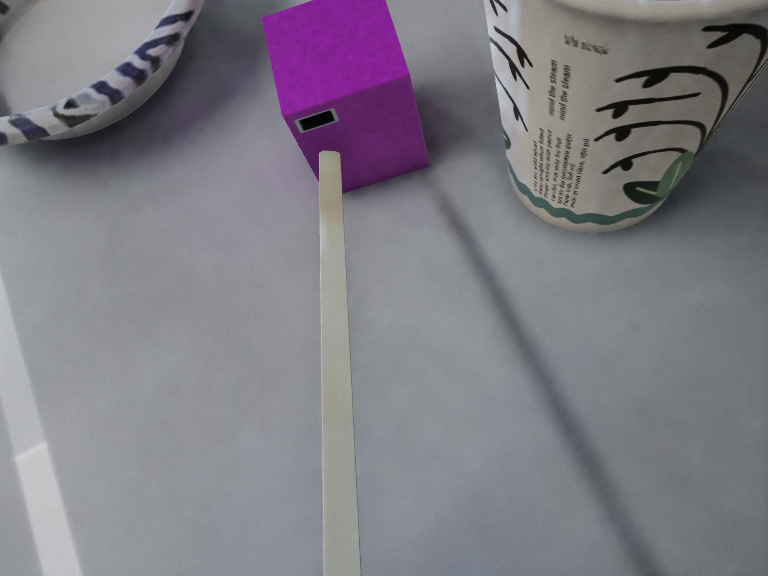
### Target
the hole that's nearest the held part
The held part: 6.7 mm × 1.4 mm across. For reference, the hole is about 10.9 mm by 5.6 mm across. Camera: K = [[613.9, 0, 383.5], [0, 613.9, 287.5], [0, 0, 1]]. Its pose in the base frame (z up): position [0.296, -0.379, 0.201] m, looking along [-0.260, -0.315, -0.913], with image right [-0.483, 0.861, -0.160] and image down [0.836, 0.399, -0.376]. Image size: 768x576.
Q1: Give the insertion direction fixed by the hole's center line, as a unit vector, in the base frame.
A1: [-0.74, -0.68, 0.00]
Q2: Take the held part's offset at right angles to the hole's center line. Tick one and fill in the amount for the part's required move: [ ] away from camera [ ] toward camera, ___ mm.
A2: Toward camera, 1 mm
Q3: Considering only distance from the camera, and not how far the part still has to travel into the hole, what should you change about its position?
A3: Move it closer to the camera
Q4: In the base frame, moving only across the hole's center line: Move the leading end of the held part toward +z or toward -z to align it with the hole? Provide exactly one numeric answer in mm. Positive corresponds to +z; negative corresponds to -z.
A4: 1
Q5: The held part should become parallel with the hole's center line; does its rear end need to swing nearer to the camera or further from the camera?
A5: Further
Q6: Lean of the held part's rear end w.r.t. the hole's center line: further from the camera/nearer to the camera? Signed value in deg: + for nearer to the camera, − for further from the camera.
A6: 18
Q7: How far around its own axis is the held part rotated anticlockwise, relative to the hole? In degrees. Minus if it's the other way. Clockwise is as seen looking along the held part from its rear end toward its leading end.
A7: -19
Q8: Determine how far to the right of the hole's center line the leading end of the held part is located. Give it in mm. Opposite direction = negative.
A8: 2
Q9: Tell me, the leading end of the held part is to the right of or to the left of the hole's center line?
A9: Right
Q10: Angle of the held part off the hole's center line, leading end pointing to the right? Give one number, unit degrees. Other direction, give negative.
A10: 7
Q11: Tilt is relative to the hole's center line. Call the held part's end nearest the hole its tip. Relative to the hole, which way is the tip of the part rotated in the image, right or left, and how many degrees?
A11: Right, 7 degrees
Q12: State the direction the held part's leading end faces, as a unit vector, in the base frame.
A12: [-0.76, -0.57, -0.31]
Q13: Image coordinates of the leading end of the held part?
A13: (329, 152)
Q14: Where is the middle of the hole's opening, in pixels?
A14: (316, 120)
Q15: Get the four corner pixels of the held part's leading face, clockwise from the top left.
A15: (319, 150), (340, 150), (339, 154), (319, 153)
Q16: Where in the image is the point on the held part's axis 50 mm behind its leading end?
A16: (333, 267)
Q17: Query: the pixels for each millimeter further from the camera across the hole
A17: 2.1
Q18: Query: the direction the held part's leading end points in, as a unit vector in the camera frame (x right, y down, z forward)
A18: [-0.08, -0.75, 0.66]
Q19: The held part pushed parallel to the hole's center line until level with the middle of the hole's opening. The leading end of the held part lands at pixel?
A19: (322, 121)
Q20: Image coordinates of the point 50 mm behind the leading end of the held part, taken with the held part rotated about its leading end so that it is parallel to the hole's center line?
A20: (363, 293)
